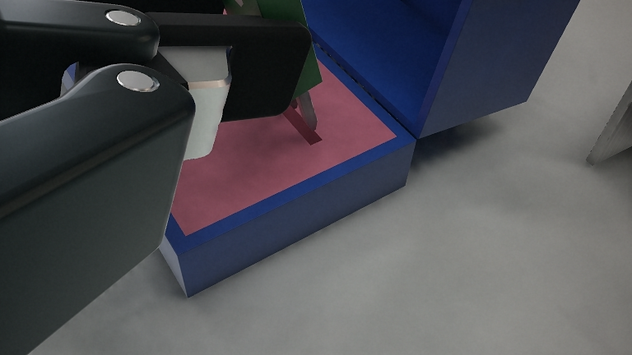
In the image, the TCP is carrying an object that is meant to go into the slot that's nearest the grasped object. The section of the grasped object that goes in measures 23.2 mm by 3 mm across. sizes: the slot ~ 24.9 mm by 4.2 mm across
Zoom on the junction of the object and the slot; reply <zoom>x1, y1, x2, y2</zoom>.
<zoom>150, 0, 400, 250</zoom>
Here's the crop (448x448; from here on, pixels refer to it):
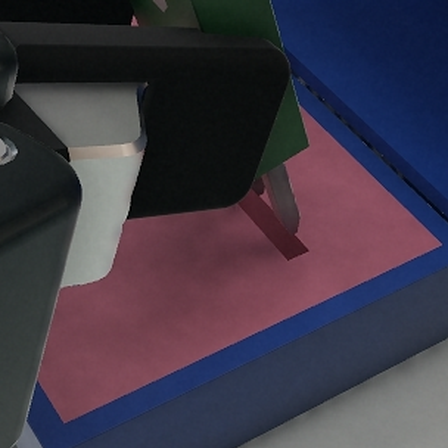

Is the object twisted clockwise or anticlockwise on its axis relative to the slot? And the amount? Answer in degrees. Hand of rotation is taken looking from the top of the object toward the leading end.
clockwise, 2°

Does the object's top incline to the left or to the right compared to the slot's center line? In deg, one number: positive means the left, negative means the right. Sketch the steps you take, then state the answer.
Leading end at [259, 192]
30 mm back along its center line: [209, 50]
If it were straight, that would be at [263, 27]
The difference has a component of 52.6 px to the left
At about 7.48 px/mm, that's 52.6 / 7.48 = 7.0 mm
Its top leans asin(7.0 / 30) = 13° that way, so its leading end points to the right
So: +13

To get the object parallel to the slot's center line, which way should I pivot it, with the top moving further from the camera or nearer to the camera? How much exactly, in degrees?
further, 8°
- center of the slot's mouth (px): [255, 208]
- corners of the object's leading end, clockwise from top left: [221, 156], [231, 150], [301, 231], [290, 238]
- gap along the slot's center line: 3.2 mm
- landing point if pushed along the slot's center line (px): [259, 207]
